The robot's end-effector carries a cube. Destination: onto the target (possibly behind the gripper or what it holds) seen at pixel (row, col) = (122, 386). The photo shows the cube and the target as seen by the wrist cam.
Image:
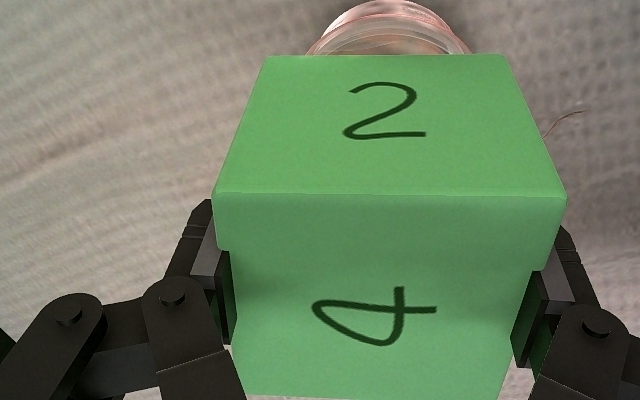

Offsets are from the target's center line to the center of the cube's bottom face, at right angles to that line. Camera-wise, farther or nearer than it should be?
Nearer
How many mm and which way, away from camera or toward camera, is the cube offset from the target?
14.7 mm toward the camera.
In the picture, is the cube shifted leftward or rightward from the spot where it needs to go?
It's shifted leftward.
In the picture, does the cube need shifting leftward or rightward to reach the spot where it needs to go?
It needs shifting rightward.
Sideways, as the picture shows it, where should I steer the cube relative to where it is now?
Further right
